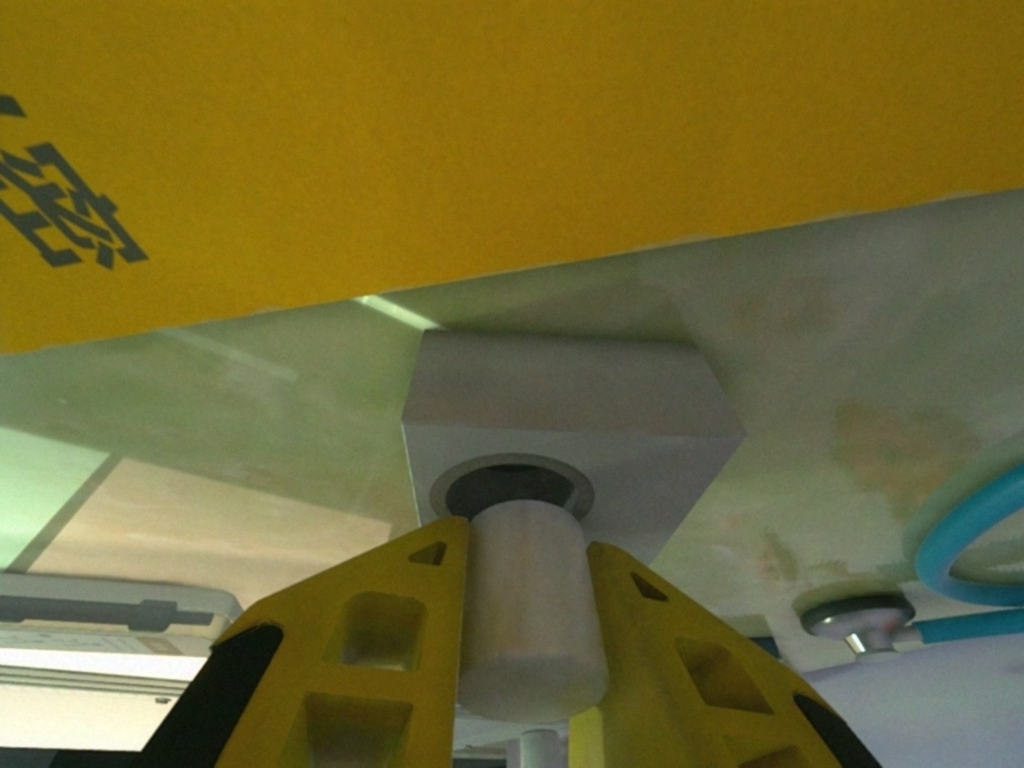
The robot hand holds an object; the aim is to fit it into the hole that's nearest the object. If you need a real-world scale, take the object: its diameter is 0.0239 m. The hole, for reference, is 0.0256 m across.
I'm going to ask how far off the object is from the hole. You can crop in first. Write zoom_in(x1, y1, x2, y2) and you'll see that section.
zoom_in(300, 378, 690, 768)
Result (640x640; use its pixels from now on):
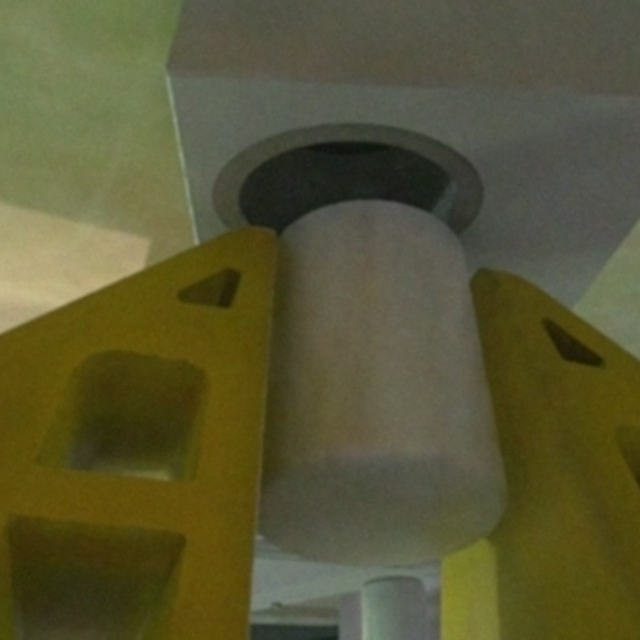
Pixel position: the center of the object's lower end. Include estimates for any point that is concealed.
(366, 267)
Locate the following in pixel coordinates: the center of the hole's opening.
(348, 204)
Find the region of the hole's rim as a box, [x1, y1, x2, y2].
[238, 140, 457, 256]
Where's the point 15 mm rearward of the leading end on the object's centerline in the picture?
(371, 392)
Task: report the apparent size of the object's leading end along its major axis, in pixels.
194
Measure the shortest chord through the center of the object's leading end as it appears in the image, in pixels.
123
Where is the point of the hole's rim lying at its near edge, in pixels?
(345, 140)
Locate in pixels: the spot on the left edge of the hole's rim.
(239, 206)
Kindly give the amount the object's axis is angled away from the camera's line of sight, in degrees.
54
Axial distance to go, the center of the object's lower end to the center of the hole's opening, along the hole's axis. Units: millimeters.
3.1 mm
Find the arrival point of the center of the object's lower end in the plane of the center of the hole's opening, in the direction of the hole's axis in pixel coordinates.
(366, 243)
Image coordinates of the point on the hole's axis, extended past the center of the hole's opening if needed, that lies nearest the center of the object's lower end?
(348, 229)
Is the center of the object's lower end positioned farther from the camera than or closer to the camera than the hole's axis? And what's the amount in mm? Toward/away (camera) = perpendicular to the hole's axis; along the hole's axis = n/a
9.4 mm farther
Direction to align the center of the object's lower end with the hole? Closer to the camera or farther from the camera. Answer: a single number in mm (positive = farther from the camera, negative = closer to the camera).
-9.4
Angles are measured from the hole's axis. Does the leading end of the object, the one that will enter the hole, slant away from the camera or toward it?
away
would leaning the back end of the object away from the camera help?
yes
